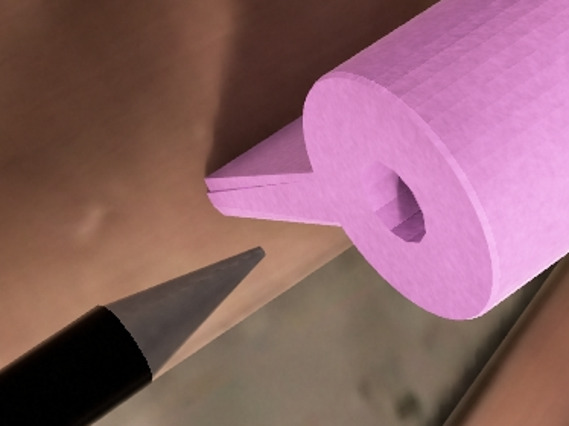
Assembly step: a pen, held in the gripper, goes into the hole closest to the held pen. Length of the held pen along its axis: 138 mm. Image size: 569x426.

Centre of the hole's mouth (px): [392, 202]
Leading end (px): [261, 251]
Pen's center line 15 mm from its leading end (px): [114, 350]
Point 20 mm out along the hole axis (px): [222, 317]
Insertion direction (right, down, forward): [0.80, -0.54, 0.26]
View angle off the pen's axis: 71°
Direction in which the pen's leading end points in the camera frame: [0.80, -0.54, 0.25]
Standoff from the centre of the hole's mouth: 17.0 mm
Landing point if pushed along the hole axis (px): [416, 146]
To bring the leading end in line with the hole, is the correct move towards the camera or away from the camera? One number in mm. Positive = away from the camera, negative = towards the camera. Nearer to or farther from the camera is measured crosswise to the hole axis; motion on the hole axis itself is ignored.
10.0
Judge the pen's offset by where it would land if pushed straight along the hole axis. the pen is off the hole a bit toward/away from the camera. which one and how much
toward, 10.0 mm
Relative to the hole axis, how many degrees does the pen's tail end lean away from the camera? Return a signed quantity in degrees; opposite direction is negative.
1
